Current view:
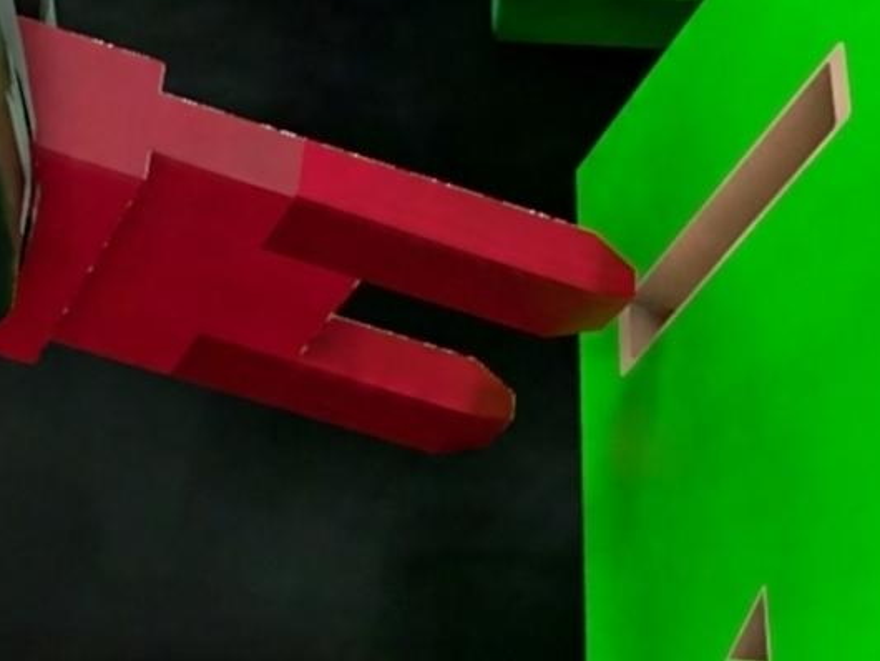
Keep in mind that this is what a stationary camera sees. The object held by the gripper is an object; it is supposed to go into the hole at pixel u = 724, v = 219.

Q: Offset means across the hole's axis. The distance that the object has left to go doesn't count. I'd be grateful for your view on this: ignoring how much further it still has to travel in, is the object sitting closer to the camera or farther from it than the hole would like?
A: farther

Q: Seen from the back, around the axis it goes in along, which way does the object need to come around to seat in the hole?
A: Counterclockwise

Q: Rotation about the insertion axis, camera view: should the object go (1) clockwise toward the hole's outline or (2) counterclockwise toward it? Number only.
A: 2

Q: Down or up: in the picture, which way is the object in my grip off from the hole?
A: down

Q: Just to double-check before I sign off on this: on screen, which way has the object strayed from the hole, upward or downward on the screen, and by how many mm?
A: Downward, 13 mm
